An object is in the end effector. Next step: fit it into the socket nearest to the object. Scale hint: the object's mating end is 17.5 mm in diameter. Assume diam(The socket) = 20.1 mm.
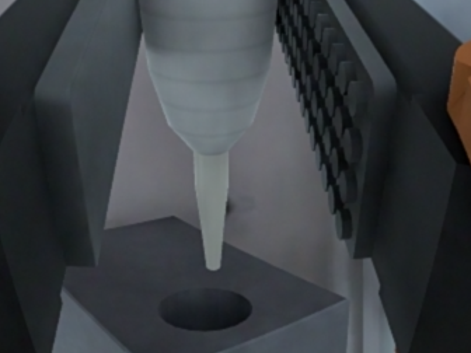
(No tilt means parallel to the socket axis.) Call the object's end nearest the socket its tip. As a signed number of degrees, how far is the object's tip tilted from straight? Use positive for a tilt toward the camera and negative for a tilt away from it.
-12.2°
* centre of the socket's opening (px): (205, 308)
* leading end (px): (213, 266)
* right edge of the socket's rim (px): (252, 307)
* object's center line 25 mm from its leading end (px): (211, 161)
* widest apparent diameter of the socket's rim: 94 px
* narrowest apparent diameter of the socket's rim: 43 px
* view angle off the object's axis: 53.1°
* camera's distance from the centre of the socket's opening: 13.6 cm
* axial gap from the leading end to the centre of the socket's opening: 10.3 mm
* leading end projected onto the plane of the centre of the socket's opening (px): (214, 308)
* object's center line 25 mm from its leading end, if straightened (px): (211, 152)
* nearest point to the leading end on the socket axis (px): (204, 266)
